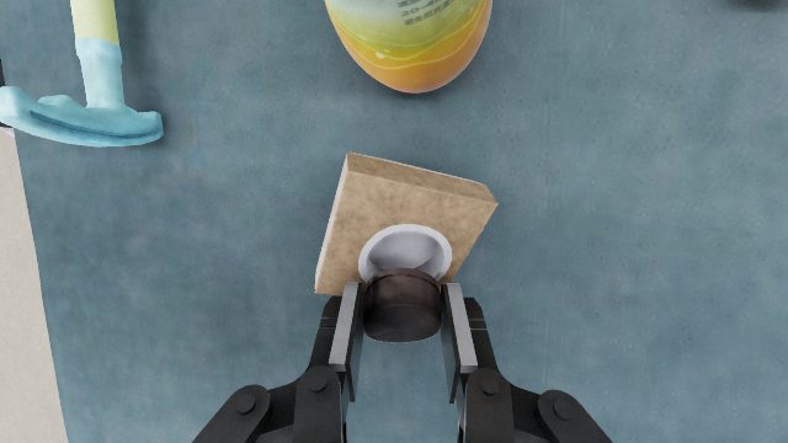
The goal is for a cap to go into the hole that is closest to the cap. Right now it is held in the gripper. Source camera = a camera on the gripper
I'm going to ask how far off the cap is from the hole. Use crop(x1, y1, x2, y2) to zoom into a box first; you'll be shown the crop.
crop(320, 190, 480, 350)
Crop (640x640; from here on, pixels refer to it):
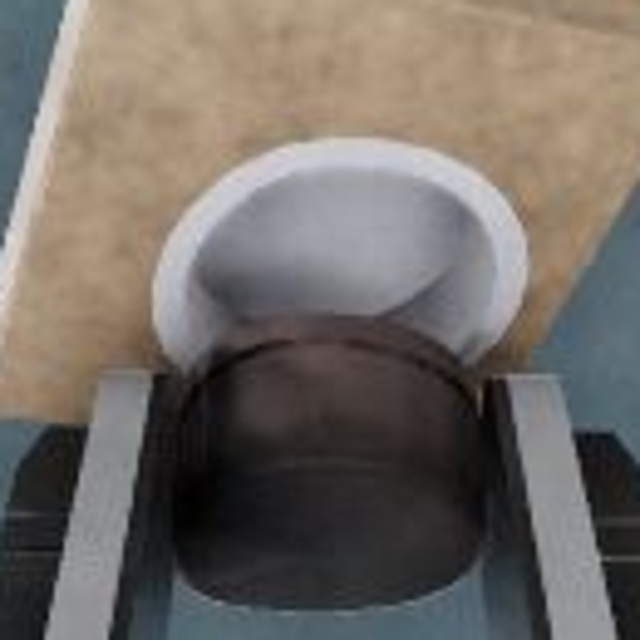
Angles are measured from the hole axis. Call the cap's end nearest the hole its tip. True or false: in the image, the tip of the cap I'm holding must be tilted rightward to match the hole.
False
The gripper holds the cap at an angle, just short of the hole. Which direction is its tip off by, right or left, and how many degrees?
Right, 8 degrees
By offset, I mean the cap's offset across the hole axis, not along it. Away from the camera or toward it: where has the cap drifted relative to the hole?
Away from it
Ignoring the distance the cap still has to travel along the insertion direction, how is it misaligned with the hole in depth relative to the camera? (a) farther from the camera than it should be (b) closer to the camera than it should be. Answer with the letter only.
a
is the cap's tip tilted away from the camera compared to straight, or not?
no
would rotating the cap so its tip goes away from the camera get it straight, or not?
yes
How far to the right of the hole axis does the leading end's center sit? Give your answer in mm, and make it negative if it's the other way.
-3.6
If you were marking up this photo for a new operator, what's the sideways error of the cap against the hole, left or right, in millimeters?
Left, 3.6 mm
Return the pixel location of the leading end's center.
(324, 400)
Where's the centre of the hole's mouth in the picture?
(338, 291)
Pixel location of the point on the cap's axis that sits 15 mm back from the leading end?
(327, 534)
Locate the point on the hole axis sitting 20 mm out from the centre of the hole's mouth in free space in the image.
(372, 448)
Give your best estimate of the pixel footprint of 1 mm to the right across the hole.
9.8
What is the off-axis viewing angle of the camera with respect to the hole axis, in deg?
46°
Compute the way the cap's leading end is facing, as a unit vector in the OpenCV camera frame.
[0.00, -0.70, 0.71]
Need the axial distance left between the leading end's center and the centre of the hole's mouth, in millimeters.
4.9 mm
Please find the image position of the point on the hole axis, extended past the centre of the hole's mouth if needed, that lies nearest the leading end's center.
(346, 326)
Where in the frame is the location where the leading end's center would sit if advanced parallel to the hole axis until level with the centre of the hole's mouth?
(317, 365)
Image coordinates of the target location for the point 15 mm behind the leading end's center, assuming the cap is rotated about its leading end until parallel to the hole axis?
(347, 522)
